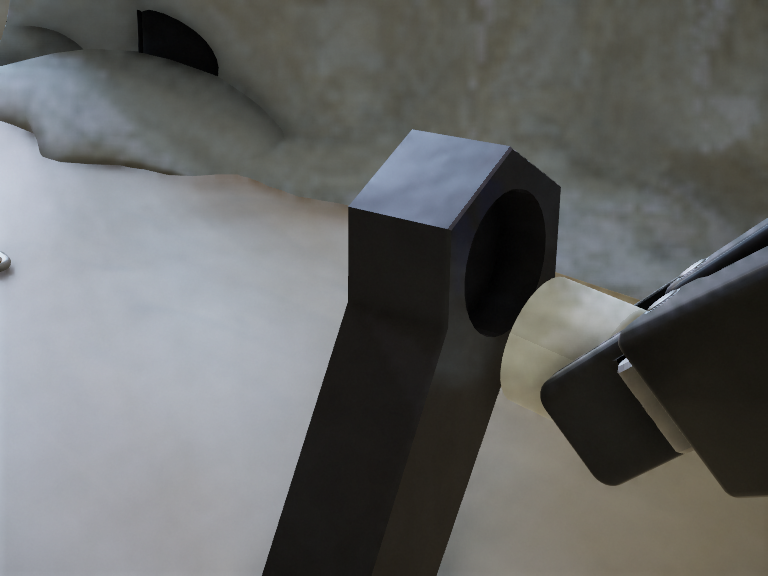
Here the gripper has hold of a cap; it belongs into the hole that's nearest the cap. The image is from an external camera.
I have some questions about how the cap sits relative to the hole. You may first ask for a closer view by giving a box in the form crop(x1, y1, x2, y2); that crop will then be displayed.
crop(280, 100, 690, 510)
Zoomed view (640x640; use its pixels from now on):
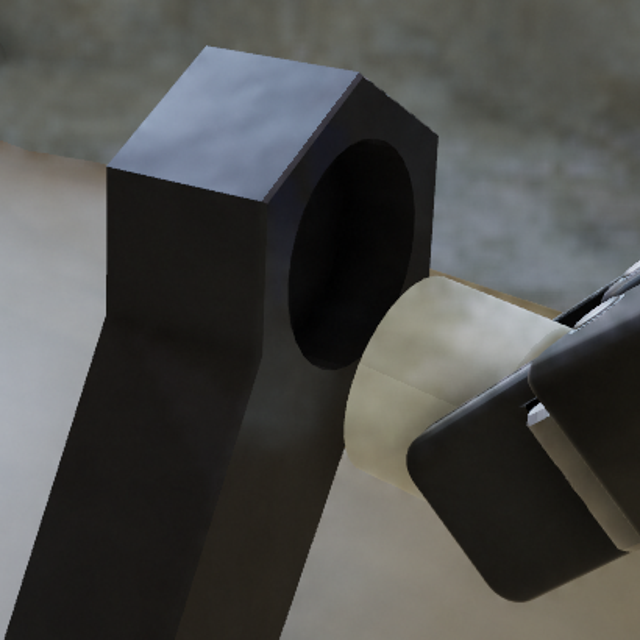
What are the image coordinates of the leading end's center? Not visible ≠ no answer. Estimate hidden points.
x=404, y=374
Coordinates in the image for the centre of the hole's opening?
x=354, y=255
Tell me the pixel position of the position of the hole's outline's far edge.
x=407, y=271
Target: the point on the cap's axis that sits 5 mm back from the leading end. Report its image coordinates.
x=438, y=389
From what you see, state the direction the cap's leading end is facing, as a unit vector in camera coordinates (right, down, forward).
[-0.77, -0.35, 0.53]
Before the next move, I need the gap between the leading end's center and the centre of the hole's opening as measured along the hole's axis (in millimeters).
9.9 mm
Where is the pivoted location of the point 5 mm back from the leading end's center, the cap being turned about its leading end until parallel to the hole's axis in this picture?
x=439, y=384
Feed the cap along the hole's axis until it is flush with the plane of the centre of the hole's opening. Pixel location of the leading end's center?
x=336, y=355
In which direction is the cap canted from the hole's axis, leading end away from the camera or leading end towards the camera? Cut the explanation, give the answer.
towards
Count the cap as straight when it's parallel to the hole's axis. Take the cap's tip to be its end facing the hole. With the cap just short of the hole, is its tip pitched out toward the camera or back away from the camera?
Out toward the camera
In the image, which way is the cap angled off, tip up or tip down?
Tip up
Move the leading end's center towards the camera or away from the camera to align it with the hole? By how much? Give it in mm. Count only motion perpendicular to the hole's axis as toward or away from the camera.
towards, 2.0 mm
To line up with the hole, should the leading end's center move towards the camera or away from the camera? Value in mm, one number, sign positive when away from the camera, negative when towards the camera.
-2.0
